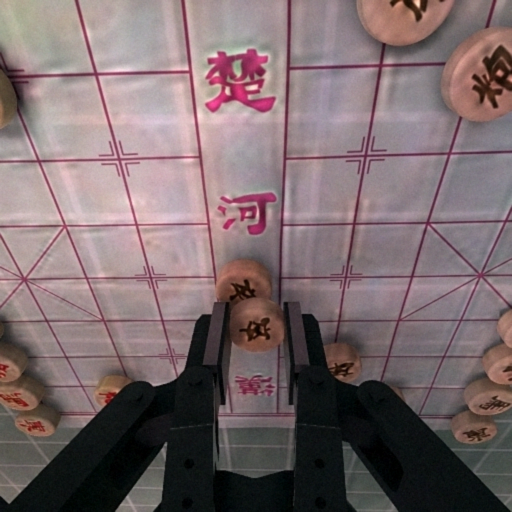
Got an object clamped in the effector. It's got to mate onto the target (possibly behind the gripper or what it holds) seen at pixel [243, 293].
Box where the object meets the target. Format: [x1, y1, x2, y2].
[200, 240, 320, 360]
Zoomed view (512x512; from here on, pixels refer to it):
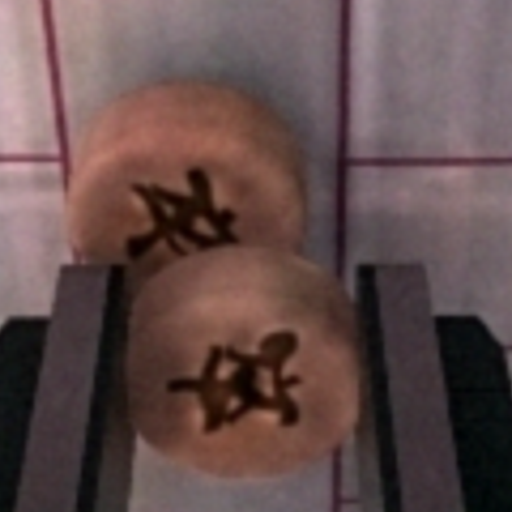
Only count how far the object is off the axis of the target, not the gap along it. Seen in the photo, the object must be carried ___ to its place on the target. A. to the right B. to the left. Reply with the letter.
B
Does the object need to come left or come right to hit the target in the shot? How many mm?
Left, 6.5 mm
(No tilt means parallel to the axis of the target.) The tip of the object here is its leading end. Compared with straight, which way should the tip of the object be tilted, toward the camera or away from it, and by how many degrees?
Toward the camera, 5°
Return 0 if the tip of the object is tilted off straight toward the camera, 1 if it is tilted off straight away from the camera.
1
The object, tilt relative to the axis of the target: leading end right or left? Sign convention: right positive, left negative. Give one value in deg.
0
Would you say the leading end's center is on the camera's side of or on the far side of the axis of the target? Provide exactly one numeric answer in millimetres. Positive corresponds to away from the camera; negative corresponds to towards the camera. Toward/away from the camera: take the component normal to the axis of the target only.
+11.4
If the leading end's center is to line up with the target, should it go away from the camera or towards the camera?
towards
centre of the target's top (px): (186, 229)
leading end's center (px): (244, 331)
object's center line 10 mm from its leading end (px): (243, 398)
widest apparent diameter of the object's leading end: 236 px
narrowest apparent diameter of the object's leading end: 180 px
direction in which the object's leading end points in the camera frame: [0.01, -0.53, 0.85]
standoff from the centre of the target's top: 3.0 mm
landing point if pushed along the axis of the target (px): (244, 310)
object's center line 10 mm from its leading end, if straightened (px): (242, 404)
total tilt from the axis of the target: 5°
